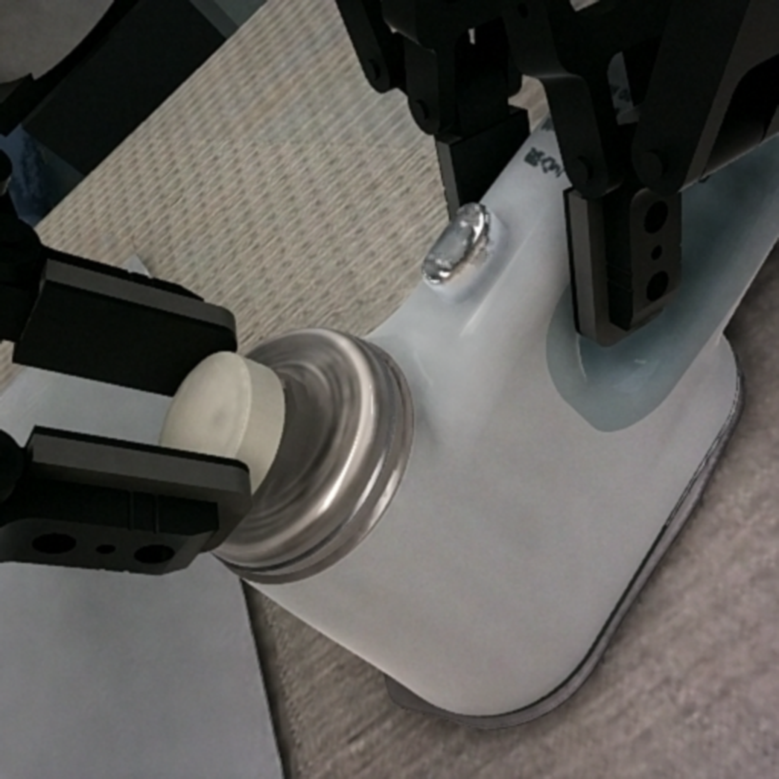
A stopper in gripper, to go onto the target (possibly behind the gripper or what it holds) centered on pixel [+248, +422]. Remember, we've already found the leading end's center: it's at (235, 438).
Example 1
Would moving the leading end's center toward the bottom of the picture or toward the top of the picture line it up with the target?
up

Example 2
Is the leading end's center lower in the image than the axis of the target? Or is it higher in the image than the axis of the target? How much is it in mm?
4 mm lower

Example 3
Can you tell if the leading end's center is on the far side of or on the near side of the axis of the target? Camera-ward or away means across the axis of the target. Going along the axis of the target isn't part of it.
near side

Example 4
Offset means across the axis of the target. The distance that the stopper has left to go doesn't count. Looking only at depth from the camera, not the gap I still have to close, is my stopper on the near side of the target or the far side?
It's on the near side.

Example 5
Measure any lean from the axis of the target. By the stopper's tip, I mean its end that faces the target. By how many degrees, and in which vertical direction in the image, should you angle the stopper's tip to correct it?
9° down

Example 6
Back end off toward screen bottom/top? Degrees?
Toward screen bottom, 9°

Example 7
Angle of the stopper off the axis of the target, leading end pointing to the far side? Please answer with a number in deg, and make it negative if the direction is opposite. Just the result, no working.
-8

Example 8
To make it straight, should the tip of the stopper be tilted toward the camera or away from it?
The tip should be tilted 8° away from the camera.

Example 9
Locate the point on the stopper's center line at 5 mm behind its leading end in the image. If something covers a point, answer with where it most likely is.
(213, 431)

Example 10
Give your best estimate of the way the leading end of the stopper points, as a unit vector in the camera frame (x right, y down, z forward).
[0.71, 0.32, 0.62]

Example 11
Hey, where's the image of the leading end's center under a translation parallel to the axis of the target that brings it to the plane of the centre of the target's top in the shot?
(249, 447)
